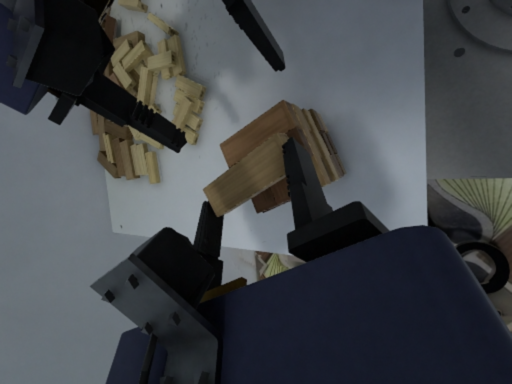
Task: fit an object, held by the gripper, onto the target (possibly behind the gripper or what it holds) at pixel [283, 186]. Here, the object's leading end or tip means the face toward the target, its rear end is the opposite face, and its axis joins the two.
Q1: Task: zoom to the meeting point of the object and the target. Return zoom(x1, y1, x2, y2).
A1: zoom(200, 100, 340, 240)
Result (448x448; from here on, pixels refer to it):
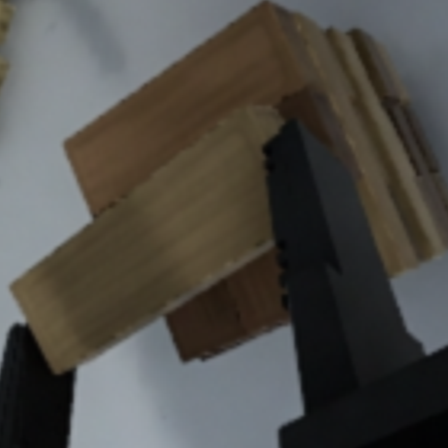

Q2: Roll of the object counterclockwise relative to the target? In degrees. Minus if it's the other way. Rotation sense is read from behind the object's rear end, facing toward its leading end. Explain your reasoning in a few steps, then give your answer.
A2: Across its leading end, its midline runs from (147, 200) to (199, 293)
Matched to the target, that would run from (151, 197) to (195, 295)
So it's rolled about 6° counterclockwise
Answer: 6

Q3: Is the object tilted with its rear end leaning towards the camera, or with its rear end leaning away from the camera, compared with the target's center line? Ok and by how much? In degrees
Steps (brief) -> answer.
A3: Leading end at (173, 246)
10 mm back along its center line: (147, 252)
If it were straight, that would be at (146, 249)
The difference has a component of 0.6 px towards the camera
At about 4.3 px/mm, that's 0.6 / 4.3 = 0.1 mm
Its rear end leans asin(0.1 / 10) = 1° that way, so its leading end points away from the camera
Answer: towards, 1°

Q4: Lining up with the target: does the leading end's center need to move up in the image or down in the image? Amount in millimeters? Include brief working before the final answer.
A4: Leading end at (173, 246), target at (265, 278)
Gap along the axis ≈ 39.8 mm
Pushed straight on, it lands at (257, 237)
Its miss has a component of 41.8 px up in the image
Scale that way ≈ 4.02 px/mm
Offset = 41.8 / 4.02 = 10.4 mm
Answer: down, 10.4 mm

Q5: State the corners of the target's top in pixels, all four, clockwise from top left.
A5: (212, 254), (286, 217), (323, 304), (246, 336)

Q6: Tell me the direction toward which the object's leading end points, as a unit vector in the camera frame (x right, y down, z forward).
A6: [0.50, -0.17, 0.85]

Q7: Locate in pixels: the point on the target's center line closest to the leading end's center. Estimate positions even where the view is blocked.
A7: (183, 296)
